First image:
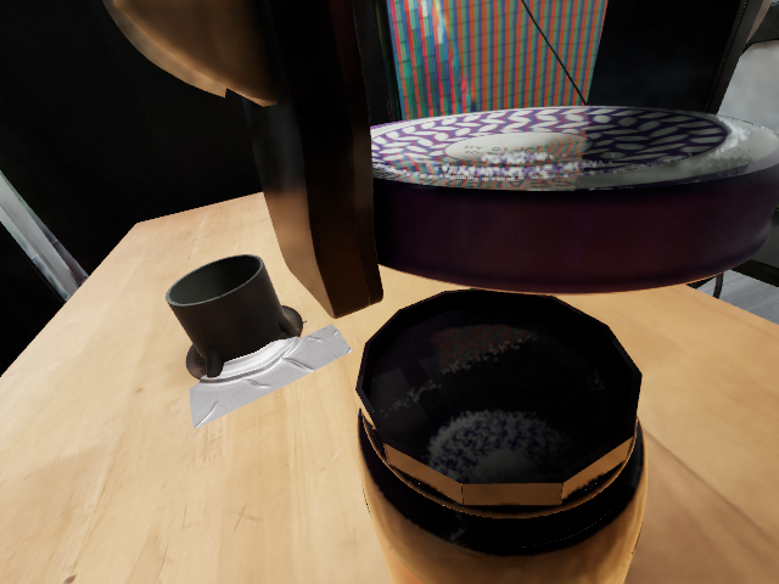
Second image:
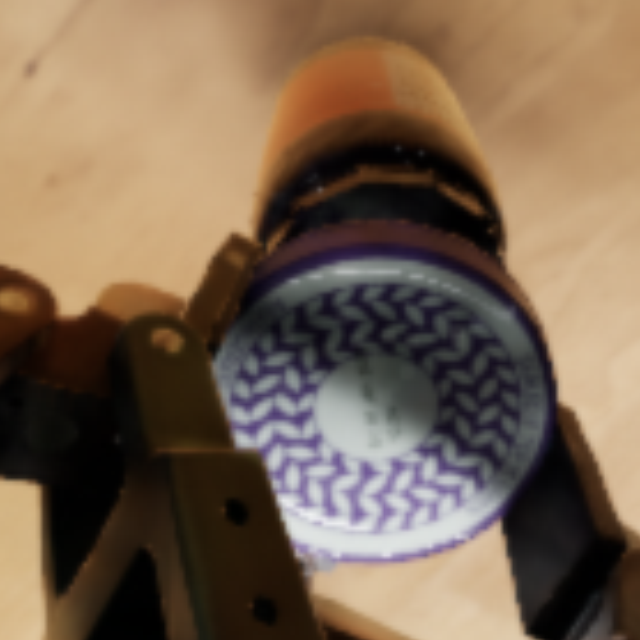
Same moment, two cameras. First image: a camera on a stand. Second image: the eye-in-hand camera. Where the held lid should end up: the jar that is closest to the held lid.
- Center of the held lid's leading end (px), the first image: [508, 195]
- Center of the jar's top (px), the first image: [484, 356]
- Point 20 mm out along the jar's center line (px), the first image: [482, 282]
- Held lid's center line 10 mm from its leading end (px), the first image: [515, 134]
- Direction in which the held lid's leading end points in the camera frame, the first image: [0.06, 0.85, 0.53]
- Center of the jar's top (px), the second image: [386, 293]
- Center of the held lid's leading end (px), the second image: [376, 380]
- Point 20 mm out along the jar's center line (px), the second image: [391, 344]
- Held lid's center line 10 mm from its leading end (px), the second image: [376, 414]
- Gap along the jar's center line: 36.3 mm
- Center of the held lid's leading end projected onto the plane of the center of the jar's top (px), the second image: [369, 280]
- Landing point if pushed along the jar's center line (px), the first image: [506, 348]
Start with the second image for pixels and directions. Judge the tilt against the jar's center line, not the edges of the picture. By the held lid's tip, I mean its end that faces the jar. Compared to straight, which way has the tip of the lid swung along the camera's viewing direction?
Away from the camera
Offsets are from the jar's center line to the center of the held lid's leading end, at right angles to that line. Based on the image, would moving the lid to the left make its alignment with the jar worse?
Yes
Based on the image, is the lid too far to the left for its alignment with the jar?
Yes
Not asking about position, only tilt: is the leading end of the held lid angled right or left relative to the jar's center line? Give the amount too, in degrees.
3° right
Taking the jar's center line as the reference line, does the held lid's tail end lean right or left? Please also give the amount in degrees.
3° left
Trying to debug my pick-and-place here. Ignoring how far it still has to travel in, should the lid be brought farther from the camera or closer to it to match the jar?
Farther
